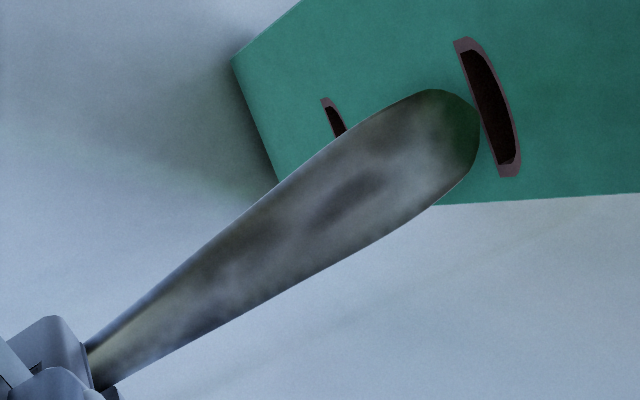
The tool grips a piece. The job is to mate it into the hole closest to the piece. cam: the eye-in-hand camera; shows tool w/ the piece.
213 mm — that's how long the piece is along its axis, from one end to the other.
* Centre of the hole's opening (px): (492, 107)
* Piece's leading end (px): (475, 113)
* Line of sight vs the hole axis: 45°
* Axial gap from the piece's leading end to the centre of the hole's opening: 5.1 mm
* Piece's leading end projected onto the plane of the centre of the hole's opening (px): (492, 105)
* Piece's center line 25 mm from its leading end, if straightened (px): (381, 157)
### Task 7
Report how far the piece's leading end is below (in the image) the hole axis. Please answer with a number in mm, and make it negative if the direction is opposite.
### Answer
-0.3
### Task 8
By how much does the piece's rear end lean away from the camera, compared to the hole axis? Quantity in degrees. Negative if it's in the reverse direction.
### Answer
8
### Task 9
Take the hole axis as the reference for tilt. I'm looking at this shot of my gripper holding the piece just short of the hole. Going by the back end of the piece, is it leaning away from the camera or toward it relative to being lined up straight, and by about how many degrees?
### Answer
Away from the camera, 8°
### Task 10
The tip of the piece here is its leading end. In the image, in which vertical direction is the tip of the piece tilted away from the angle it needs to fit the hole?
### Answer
Up
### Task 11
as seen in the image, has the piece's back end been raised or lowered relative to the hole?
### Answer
it's been lowered.
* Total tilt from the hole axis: 11°
